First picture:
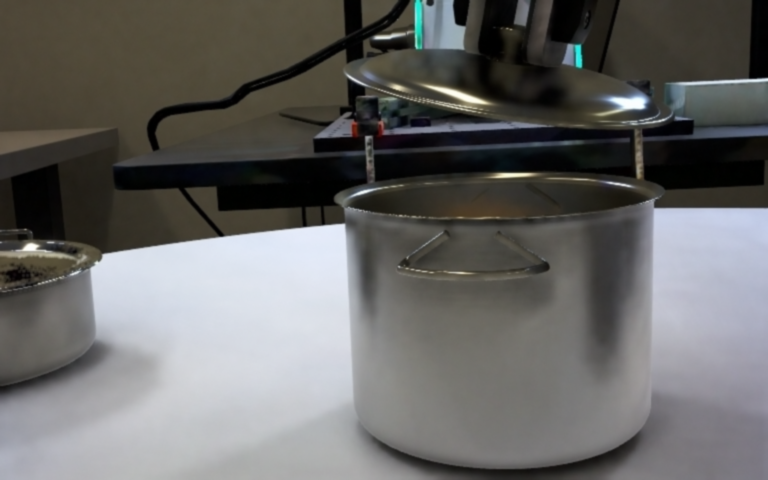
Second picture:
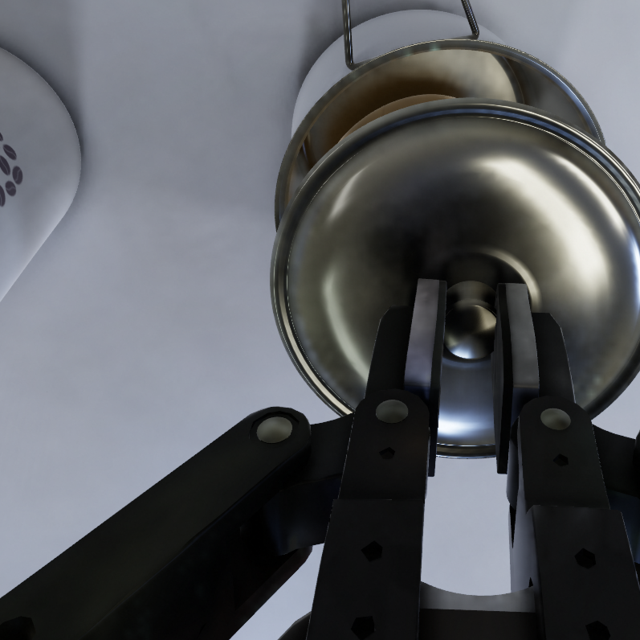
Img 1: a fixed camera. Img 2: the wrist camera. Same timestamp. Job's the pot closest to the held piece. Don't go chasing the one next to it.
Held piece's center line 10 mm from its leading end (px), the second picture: (470, 312)
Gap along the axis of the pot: 28.8 mm
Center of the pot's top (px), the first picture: (495, 190)
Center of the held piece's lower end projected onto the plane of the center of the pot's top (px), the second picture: (448, 236)
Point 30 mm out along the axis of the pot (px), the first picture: (494, 86)
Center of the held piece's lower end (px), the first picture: (506, 89)
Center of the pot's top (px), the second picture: (451, 207)
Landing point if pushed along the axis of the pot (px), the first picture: (507, 186)
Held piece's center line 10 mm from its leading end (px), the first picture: (511, 55)

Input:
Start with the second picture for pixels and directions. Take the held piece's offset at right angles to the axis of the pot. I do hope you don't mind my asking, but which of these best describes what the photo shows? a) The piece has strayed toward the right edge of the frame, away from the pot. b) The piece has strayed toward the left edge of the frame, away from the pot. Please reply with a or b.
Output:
b

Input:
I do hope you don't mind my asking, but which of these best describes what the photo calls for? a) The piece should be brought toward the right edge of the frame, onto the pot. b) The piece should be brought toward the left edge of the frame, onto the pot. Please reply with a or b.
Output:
a

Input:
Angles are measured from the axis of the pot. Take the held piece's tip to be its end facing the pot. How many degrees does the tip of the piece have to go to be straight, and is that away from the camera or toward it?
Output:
7.6°, toward the camera

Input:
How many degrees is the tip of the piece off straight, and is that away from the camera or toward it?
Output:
7.6°, away from the camera
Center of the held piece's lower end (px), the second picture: (470, 291)

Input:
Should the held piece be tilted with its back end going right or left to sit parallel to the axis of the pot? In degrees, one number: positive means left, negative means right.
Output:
-9.5

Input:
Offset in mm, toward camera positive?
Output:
-8.2 mm

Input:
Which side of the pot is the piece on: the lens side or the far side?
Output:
the far side

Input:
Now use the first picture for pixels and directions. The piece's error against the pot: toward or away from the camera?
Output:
Away

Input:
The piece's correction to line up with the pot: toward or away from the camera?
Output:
Toward
